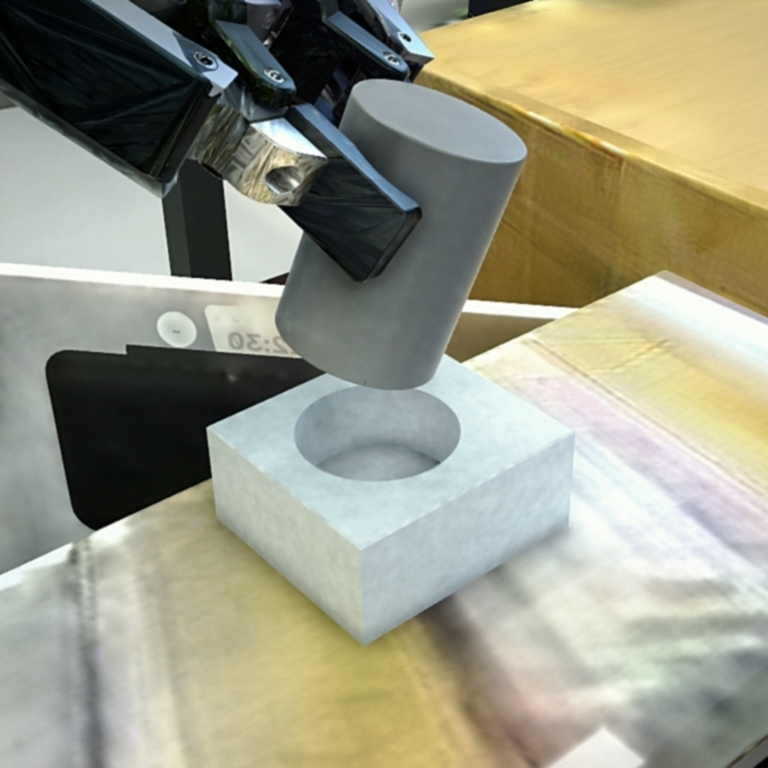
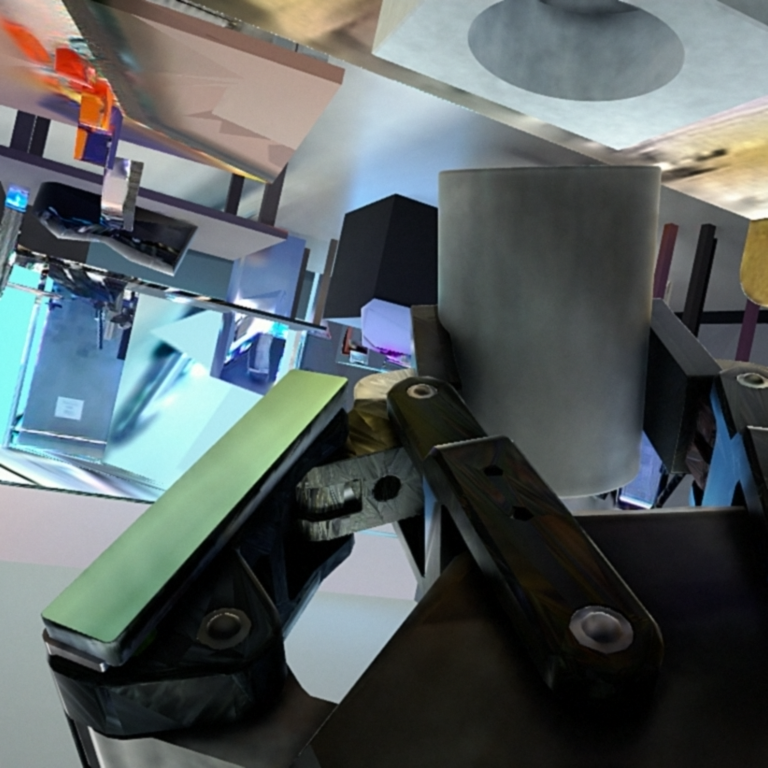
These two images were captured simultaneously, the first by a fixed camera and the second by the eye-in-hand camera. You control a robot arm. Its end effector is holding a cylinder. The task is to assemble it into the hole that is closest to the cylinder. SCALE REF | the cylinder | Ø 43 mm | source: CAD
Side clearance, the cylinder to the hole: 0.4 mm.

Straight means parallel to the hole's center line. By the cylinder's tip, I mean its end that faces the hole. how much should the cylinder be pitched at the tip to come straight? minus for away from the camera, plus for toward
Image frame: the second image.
-18°
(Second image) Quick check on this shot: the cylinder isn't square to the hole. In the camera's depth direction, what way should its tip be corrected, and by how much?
Away from the camera, 18°
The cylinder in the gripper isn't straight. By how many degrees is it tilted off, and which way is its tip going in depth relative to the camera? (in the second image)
18°, tip toward the camera
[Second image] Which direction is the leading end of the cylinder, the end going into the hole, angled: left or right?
left
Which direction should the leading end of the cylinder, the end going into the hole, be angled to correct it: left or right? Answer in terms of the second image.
right
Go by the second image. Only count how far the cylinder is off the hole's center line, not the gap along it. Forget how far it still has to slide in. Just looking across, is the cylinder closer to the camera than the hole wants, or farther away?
closer
